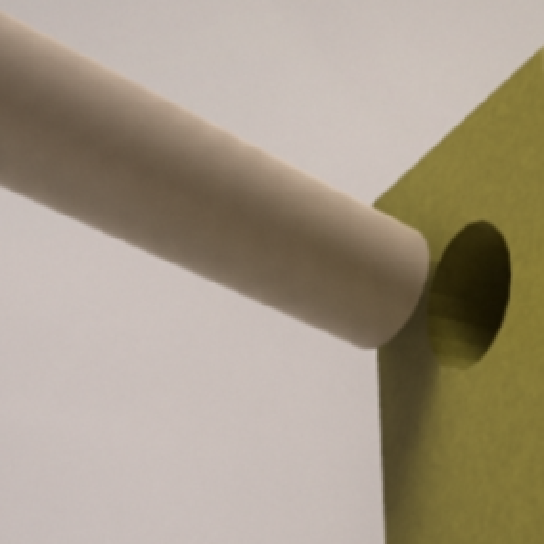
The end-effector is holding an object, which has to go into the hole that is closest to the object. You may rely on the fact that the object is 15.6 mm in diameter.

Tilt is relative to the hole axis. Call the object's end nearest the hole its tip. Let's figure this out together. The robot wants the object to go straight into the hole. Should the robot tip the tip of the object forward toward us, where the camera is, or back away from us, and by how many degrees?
Forward toward us, 3 degrees.
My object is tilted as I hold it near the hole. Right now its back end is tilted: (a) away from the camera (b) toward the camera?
b
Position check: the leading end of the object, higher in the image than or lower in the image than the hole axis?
lower
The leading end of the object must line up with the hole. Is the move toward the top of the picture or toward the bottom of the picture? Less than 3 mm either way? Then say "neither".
neither
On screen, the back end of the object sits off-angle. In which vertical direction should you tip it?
Down
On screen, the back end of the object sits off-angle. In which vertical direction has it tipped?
Up
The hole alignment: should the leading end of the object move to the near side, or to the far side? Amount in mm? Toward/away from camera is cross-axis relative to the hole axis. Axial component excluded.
near side, 11.2 mm
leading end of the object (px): (387, 288)
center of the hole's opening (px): (467, 295)
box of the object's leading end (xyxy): [347, 229, 429, 349]
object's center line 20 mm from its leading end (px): (248, 220)
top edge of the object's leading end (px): (412, 229)
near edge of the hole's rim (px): (508, 304)
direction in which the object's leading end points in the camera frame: [0.73, 0.41, 0.54]
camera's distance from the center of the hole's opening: 14.7 cm
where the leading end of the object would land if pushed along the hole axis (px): (418, 295)
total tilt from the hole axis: 12 degrees
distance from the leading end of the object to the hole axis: 11.3 mm
